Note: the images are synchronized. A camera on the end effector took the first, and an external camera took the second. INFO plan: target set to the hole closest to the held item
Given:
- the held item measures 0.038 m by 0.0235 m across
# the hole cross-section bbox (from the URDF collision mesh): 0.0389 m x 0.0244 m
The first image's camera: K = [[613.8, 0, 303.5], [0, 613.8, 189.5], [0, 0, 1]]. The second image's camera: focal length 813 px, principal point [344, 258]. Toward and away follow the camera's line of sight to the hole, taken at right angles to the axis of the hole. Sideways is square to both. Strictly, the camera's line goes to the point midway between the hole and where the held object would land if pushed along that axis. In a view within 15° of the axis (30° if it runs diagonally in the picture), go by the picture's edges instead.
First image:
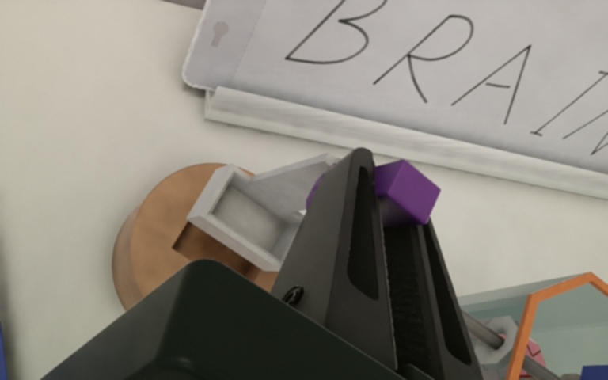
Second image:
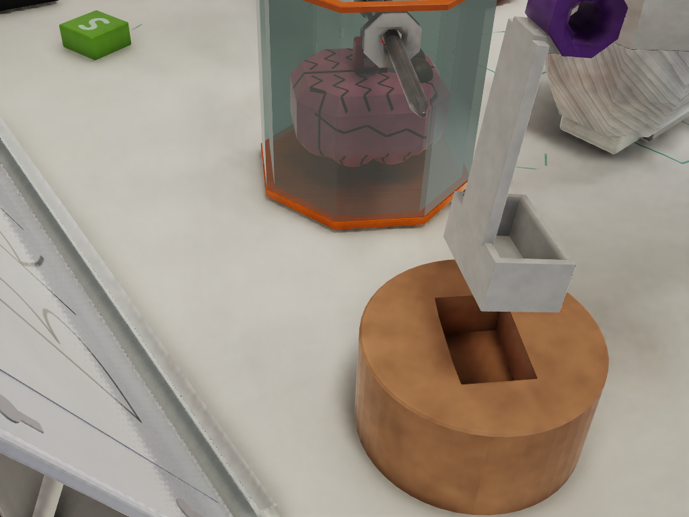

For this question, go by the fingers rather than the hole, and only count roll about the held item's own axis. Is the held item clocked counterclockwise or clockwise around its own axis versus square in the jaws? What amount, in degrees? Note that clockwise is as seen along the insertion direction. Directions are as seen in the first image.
1° clockwise
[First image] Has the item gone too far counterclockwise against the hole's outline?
Yes
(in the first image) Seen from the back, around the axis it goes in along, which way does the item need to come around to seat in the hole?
Clockwise
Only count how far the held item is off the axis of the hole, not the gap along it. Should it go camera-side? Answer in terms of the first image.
No.
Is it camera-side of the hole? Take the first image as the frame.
Yes.
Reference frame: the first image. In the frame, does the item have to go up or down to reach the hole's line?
It has to go down in the frame.
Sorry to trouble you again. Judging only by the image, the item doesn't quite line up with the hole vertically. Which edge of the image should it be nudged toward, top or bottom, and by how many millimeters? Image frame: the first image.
Bottom, 7 mm
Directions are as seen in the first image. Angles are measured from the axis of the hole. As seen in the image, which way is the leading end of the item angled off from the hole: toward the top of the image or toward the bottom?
top
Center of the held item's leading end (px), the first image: [240, 220]
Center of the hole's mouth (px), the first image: [223, 249]
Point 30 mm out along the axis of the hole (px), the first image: [249, 234]
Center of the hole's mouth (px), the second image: [482, 336]
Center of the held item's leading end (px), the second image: [498, 272]
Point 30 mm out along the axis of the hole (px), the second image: [496, 264]
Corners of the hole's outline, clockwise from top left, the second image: [433, 297], [503, 293], [537, 378], [459, 384]
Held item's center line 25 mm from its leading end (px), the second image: [520, 197]
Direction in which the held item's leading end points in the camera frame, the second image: [-0.14, 0.84, 0.53]
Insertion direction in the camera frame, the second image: [-0.03, 0.77, 0.64]
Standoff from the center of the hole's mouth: 32 mm
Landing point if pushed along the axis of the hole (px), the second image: [482, 351]
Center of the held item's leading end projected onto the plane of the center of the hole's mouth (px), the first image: [212, 237]
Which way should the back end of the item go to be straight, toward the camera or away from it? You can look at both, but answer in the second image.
Toward the camera, by 9°.
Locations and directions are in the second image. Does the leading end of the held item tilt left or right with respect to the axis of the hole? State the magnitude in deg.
4° left
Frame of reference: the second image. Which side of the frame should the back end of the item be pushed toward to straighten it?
Left
